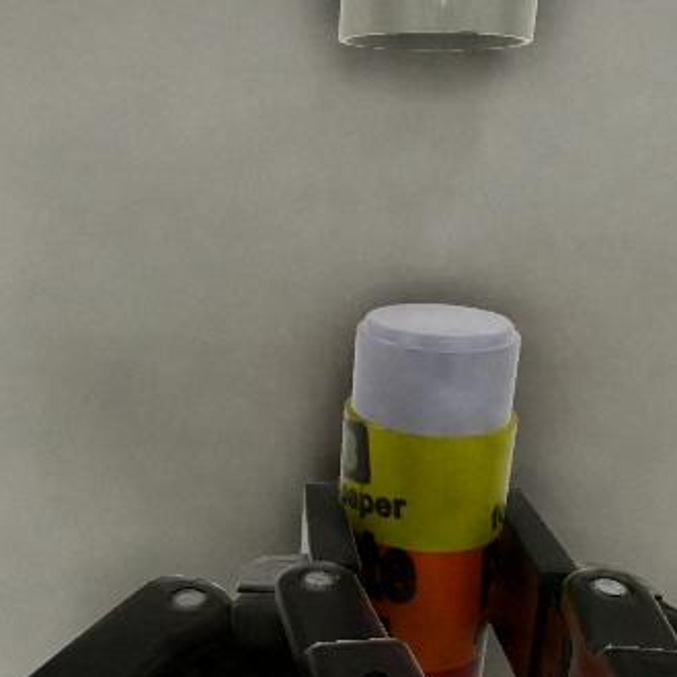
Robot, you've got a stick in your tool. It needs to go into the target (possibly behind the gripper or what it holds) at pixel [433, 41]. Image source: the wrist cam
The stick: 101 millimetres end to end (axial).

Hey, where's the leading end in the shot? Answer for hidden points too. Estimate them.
(438, 318)
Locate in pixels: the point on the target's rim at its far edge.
(434, 50)
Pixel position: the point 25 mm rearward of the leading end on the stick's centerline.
(424, 457)
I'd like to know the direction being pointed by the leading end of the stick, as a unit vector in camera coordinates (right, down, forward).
[0.01, -0.93, -0.37]
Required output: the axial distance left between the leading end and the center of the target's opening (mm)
42
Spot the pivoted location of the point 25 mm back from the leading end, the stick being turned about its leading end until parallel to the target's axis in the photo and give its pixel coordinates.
(423, 458)
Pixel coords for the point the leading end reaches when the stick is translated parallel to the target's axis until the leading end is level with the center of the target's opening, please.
(468, 40)
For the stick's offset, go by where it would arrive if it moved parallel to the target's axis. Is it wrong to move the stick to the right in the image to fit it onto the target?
Yes
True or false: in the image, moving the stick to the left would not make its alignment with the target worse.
True
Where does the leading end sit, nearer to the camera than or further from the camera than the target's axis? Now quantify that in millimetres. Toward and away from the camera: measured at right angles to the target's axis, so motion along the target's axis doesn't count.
Hard to tell from this view: probably between 9 mm nearer and 4 mm further. I'd look again from closer, or from another side.
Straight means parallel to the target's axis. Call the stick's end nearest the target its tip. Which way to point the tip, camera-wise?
Away from the camera.
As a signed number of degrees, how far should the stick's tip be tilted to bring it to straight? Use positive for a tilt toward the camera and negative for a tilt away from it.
-2°
